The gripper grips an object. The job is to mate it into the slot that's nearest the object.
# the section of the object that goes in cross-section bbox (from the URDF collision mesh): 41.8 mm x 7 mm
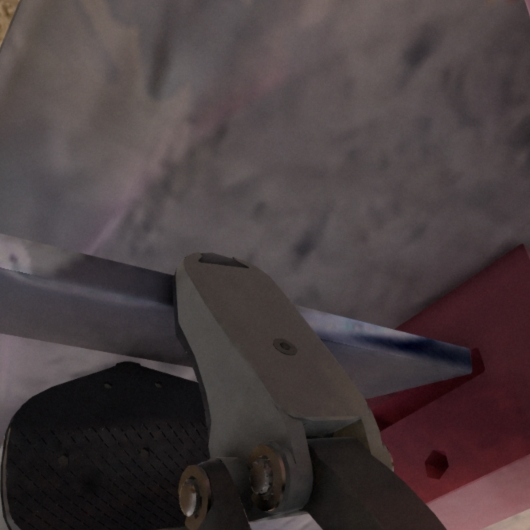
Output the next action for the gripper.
Tilt the object's rear end 13° up in the image, pivoting on its leading end. Turn it 19° counterclockwise, as seen from its rear end. Shift the object 3.7 mm down in the image and 1.6 mm away from the camera. Then guide it straight in.
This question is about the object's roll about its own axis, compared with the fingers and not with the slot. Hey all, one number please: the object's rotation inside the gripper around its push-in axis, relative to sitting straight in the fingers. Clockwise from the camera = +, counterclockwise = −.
18°
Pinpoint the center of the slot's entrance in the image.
(422, 393)
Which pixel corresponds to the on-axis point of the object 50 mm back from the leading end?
(264, 343)
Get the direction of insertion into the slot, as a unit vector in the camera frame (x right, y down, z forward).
[0.76, 0.48, 0.44]
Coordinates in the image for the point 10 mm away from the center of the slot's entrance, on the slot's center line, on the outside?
(398, 380)
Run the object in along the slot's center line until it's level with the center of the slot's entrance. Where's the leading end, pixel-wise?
(431, 383)
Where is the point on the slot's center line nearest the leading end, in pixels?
(407, 385)
